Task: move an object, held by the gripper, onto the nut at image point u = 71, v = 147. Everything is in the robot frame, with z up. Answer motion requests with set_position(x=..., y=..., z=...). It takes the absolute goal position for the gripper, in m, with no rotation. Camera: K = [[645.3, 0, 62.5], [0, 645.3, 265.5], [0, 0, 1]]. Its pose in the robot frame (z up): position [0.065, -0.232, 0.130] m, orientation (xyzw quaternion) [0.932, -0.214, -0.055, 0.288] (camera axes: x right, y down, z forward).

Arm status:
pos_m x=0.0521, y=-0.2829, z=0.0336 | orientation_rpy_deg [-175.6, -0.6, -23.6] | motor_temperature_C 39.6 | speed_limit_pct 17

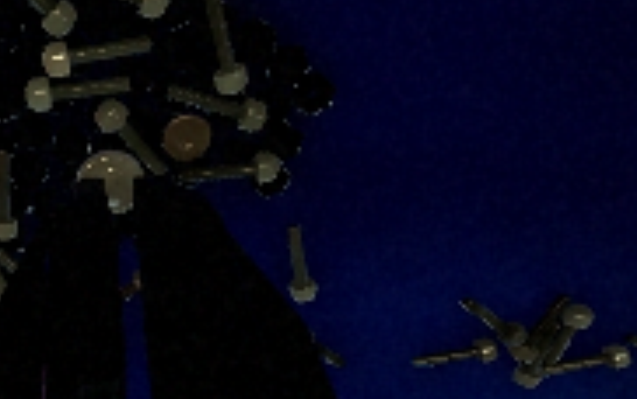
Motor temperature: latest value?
39.6 C
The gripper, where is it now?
x=0.0521, y=-0.2829, z=0.0336
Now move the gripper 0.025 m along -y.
set_position(x=0.0521, y=-0.3079, z=0.0336)
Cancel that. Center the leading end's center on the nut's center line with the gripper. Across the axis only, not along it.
set_position(x=0.0448, y=-0.2850, z=0.0336)
